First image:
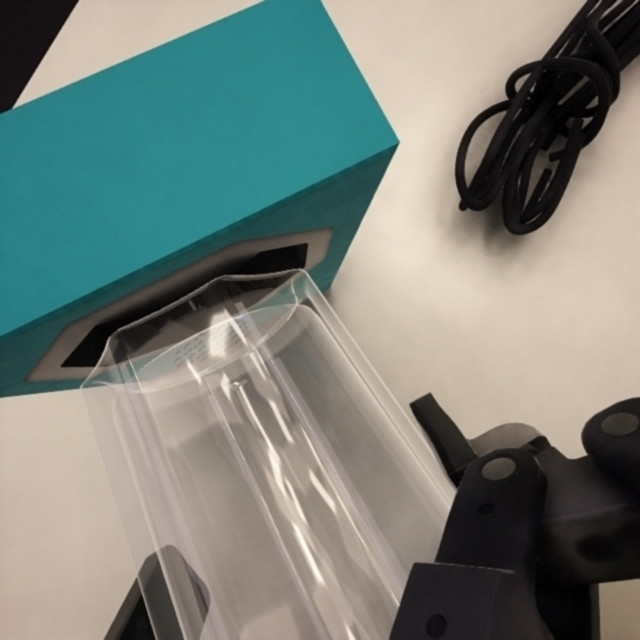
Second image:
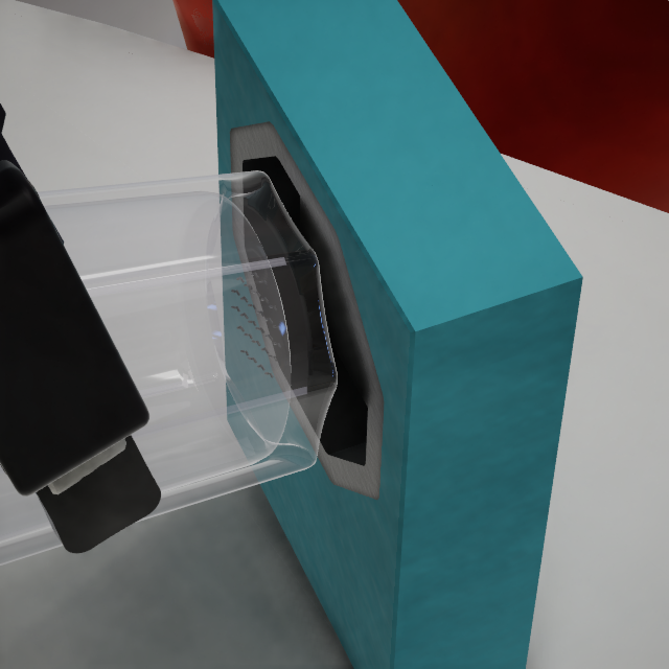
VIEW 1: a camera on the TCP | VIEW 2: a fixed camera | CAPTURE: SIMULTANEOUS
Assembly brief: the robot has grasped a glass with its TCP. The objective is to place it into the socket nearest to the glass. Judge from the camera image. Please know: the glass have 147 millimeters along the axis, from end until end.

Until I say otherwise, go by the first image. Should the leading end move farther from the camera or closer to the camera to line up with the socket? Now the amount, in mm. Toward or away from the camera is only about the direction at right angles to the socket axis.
1.1 mm closer
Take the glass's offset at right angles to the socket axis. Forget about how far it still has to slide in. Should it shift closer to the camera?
Yes
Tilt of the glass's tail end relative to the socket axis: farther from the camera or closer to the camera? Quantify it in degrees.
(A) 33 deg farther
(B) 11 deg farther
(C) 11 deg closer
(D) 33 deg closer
C
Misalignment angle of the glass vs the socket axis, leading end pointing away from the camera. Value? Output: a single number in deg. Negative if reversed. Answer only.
+11
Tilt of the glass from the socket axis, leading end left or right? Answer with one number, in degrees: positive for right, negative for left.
0
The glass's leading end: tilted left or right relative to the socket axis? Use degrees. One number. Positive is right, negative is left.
0
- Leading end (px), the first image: [208, 336]
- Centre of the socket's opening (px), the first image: [199, 310]
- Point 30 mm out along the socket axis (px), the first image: [247, 402]
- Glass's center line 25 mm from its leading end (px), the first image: [246, 412]
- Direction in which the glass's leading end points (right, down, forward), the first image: [-0.49, -0.84, 0.25]
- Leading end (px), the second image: [267, 319]
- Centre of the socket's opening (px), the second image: [302, 310]
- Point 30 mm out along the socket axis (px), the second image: [176, 350]
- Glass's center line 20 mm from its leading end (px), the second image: [184, 335]
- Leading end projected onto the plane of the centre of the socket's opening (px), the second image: [300, 308]
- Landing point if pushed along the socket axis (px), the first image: [196, 312]
